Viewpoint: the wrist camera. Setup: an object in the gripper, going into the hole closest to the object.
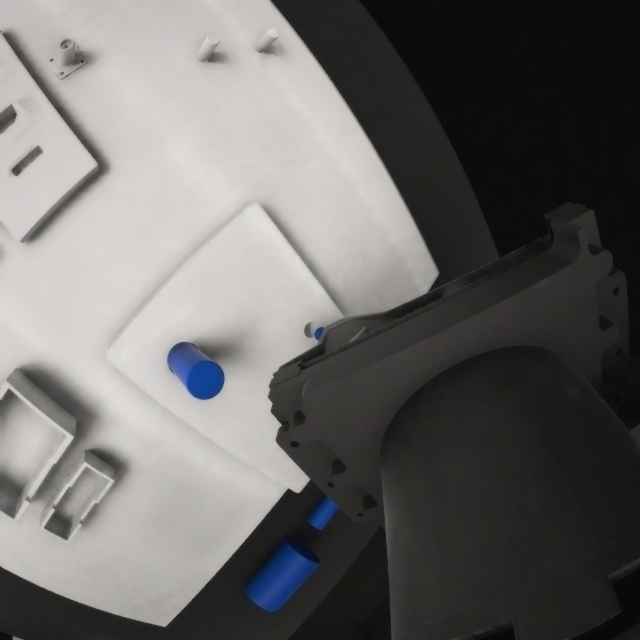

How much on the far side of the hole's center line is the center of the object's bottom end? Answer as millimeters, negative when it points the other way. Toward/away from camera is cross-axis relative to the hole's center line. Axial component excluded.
4.0
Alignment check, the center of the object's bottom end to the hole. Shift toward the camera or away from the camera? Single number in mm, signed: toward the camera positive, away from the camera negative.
4.0
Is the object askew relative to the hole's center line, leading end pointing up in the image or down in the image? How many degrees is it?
Can't tell exactly from this view: somewhere between 28° up and 1° down. A closer look or another angle would help.
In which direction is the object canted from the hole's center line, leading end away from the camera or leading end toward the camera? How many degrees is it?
Can't tell exactly from this view: somewhere between 6° toward and 22° away. I'd look again from closer, or from another side.
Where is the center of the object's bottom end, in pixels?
(320, 333)
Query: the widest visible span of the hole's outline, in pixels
16 px
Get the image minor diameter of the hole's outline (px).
13 px
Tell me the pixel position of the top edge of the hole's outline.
(313, 322)
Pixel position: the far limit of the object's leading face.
(326, 335)
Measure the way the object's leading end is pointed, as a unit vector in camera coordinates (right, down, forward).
[-0.44, -0.16, 0.88]
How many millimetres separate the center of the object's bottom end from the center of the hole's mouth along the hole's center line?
4.4 mm
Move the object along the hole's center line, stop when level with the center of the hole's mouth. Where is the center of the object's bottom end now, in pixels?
(316, 332)
